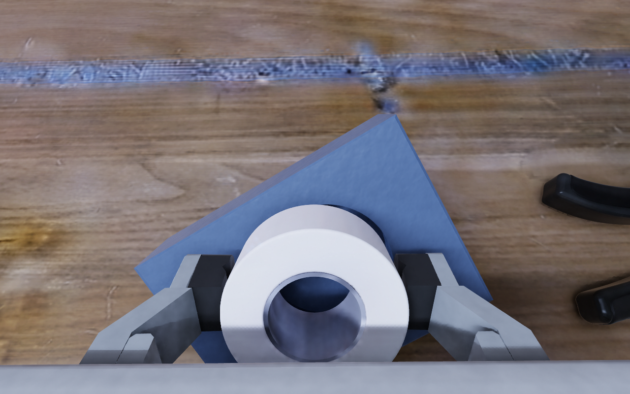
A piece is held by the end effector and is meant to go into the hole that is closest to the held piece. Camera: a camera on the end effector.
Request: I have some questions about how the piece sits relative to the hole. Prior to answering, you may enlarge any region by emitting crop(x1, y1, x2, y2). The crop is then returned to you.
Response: crop(180, 120, 450, 390)
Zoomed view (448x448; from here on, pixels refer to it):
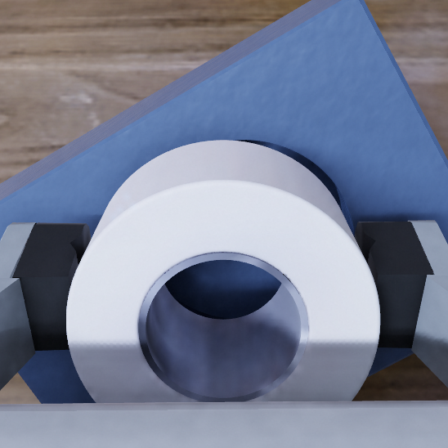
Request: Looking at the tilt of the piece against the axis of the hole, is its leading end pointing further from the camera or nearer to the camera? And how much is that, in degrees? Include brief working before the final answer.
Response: If it were straight, the piece would be seen about 25° from end-on
It's seen about 27° from end-on
Its back end leans 27 - 25 = 2° further from the camera, so its leading end points nearer to the camera
So: 2 degrees nearer
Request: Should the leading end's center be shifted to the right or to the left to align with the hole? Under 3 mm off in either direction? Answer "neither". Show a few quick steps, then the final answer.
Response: Leading end at (223, 262), hole at (242, 249)
Gap along the axis ≈ 19.5 mm
Pushed straight in, it lands at (222, 227)
Its miss has a component of 19.1 px to the left
Scale that way ≈ 4.18 px/mm
Offset = 19.1 / 4.18 = 4.6 mm
So: right
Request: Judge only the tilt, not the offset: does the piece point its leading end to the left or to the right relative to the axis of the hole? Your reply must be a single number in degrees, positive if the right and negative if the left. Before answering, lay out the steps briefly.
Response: Leading end at (223, 262)
20 mm back along its center line: (223, 315)
If it were straight, that would be at (224, 312)
The difference has a component of 1.5 px to the left
At about 5.69 px/mm, that's 1.5 / 5.69 = 0.3 mm
Its back end leans asin(0.3 / 20) = 1° that way, so its leading end points to the right
So: 1
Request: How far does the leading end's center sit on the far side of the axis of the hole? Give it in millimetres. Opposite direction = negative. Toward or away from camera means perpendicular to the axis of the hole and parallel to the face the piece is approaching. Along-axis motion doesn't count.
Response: -5.9
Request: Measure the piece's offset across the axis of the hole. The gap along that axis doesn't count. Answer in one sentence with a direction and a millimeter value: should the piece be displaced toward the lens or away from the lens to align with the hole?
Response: It should be displaced 5.9 mm away from the lens.
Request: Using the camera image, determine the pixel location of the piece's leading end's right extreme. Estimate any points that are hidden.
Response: (351, 254)
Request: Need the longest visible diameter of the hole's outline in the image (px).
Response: 225
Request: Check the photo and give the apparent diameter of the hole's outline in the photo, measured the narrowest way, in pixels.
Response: 208
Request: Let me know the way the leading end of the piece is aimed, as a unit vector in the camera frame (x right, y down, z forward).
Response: [0.00, -0.25, 0.97]
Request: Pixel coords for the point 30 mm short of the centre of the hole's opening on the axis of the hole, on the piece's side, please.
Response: (249, 313)
